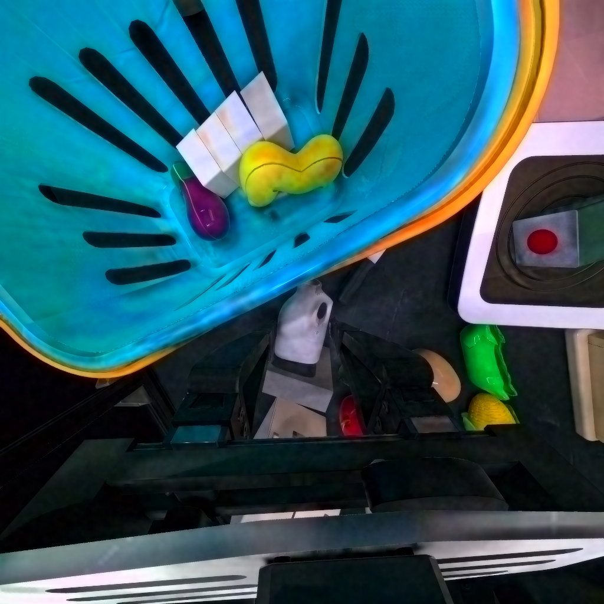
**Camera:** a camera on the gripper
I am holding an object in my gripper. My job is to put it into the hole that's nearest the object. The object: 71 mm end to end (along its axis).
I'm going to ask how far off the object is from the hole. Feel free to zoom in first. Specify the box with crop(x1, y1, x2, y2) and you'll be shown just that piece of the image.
crop(210, 250, 380, 420)
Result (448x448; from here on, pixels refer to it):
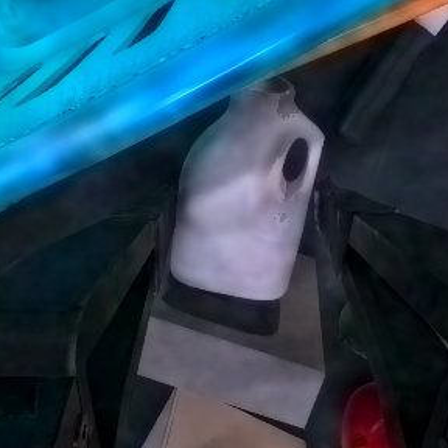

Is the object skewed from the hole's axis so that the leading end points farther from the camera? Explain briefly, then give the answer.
If it were straight, the object would be seen about 60° from end-on
It's seen about 47° from end-on
Its rear end leans 60 - 47 = 13° closer to the camera, so its leading end points farther from the camera
Answer: yes

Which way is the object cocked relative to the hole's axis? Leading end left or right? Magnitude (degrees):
right, 5 degrees

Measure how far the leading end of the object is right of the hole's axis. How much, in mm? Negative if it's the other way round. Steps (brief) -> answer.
Leading end at [230, 266], hole at [222, 296]
Gap along the axis ≈ 12.6 mm
Pushed straight in, it lands at [221, 296]
Its miss has a component of 1.2 px left
Scale that way ≈ 2.76 px/mm
Offset = 1.2 / 2.76 = 0.4 mm
Answer: -0.4
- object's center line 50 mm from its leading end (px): [253, 144]
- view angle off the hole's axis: 57 degrees
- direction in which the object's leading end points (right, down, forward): [-0.15, 0.88, 0.46]
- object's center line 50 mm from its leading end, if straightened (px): [271, 136]
